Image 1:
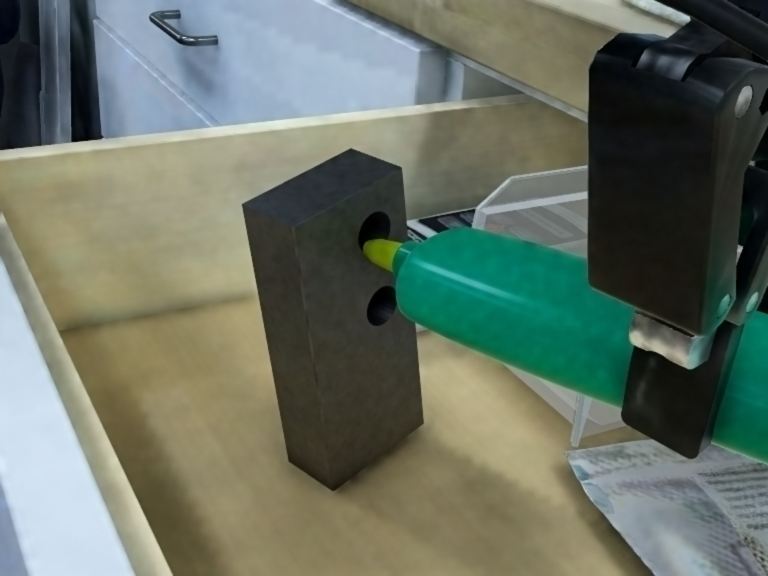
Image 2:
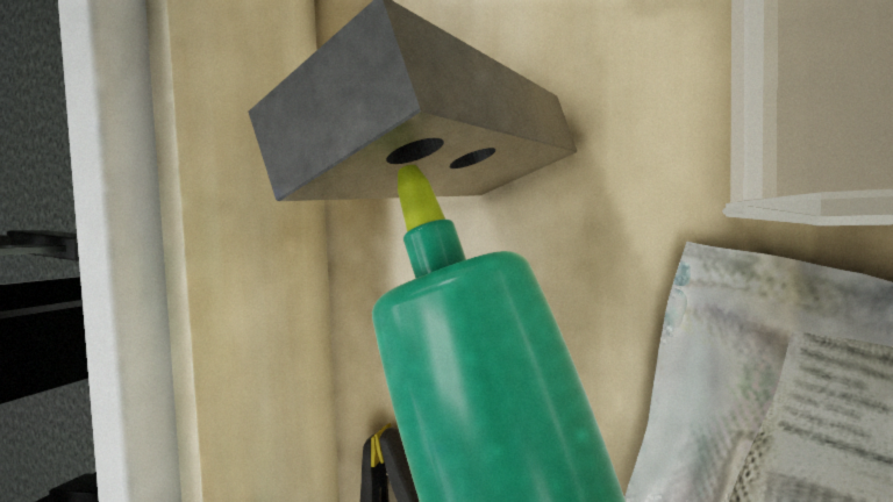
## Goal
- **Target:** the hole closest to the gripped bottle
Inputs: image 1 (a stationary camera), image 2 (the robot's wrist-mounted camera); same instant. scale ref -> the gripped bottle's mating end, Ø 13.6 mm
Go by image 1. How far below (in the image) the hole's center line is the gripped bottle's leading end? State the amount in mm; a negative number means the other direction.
5.4

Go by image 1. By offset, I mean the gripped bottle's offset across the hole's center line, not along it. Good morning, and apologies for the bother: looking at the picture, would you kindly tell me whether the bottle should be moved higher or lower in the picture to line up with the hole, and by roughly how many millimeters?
Higher, by 5.4 mm

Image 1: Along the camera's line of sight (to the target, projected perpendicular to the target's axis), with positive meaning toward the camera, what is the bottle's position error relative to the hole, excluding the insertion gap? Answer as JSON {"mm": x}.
{"mm": 2.5}

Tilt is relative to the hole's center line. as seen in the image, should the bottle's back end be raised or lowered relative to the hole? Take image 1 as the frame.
it should be lowered.

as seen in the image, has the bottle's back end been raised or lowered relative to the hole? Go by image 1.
it's been raised.
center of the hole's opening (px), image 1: (374, 232)
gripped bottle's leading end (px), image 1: (367, 247)
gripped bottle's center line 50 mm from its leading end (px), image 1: (486, 288)
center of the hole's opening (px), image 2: (415, 151)
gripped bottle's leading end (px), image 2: (407, 168)
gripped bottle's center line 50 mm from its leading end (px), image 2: (469, 355)
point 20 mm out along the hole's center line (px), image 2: (441, 227)
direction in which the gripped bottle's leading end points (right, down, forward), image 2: [-0.32, -0.94, 0.14]
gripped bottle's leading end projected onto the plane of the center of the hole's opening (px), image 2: (404, 161)
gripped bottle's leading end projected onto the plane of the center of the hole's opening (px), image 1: (363, 245)

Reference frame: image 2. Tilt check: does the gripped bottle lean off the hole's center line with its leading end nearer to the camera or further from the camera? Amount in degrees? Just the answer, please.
further, 4°
